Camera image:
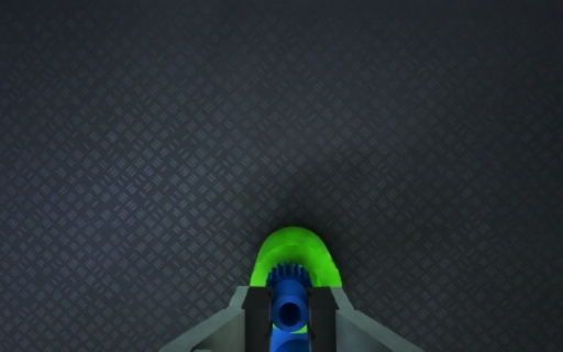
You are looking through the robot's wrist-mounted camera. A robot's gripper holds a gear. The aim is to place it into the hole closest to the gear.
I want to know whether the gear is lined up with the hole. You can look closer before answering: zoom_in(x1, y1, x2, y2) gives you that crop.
zoom_in(220, 220, 340, 340)
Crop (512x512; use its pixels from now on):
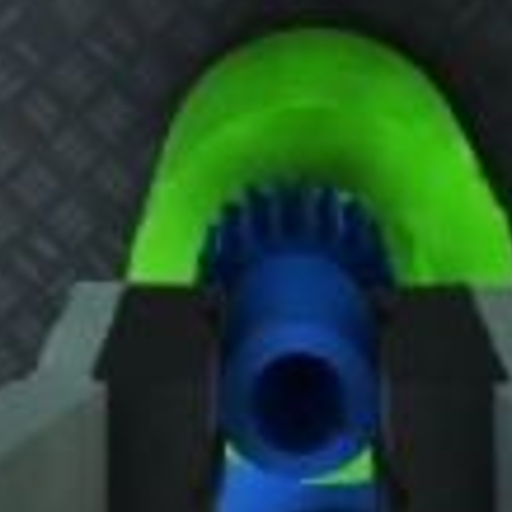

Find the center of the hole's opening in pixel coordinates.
(323, 296)

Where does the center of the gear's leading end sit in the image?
(294, 267)

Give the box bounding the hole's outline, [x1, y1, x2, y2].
[216, 190, 432, 401]

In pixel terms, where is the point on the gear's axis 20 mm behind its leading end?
(297, 400)

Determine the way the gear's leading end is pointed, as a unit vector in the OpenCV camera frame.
[0.02, -0.03, 1.00]

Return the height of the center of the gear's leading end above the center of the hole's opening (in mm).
6.4 mm

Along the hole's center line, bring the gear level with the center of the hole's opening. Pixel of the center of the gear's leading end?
(293, 235)

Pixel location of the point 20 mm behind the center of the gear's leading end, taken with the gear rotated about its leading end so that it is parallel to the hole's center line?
(297, 401)

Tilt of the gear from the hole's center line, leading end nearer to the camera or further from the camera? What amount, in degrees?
further, 1°

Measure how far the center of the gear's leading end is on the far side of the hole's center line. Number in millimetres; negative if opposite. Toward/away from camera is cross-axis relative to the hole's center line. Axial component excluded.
-7.8

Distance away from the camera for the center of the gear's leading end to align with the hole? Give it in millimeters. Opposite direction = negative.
7.8
